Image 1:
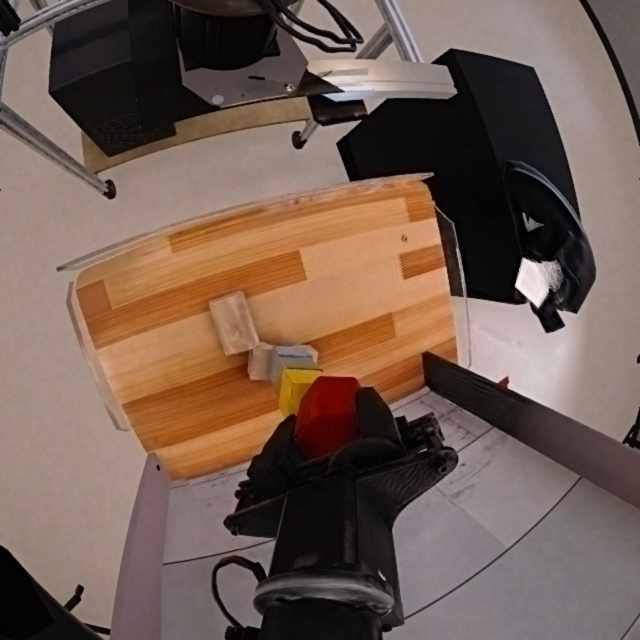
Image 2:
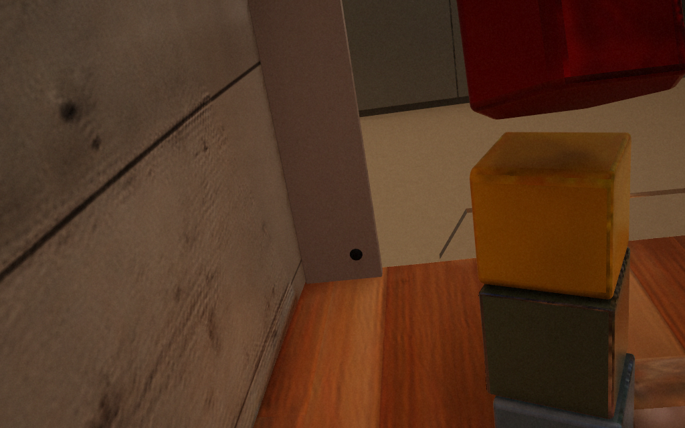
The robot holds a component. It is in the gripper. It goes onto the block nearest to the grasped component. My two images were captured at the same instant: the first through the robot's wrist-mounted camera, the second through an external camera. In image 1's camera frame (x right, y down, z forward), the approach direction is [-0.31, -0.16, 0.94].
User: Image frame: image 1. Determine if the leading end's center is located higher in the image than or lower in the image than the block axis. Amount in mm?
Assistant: higher, 5.6 mm
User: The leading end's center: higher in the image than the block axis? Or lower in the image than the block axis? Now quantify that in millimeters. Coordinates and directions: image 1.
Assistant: higher, 5.6 mm
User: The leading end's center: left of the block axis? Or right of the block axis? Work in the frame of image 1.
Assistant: right
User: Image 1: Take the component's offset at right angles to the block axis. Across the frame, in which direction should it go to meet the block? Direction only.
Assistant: left
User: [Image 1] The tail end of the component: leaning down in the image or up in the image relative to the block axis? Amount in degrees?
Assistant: down, 7 deg
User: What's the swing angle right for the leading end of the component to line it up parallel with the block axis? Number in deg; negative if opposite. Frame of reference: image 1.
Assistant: -21
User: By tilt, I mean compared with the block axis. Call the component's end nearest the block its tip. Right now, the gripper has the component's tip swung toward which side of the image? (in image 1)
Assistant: Right
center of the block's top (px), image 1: (310, 404)
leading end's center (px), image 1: (335, 402)
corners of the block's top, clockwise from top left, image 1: (292, 382), (334, 384), (327, 424), (286, 424)
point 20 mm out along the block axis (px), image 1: (320, 417)
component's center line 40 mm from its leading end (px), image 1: (334, 443)
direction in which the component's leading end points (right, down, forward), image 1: [0.05, -0.28, 0.96]
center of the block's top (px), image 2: (551, 149)
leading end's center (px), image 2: (575, 100)
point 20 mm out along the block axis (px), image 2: (548, 59)
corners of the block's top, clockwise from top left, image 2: (504, 129), (632, 129), (613, 174), (467, 169)
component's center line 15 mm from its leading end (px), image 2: (566, 23)
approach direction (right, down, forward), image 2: [0.16, 0.91, 0.39]
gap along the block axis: 14.0 mm
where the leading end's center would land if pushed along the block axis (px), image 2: (576, 167)
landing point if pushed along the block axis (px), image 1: (328, 394)
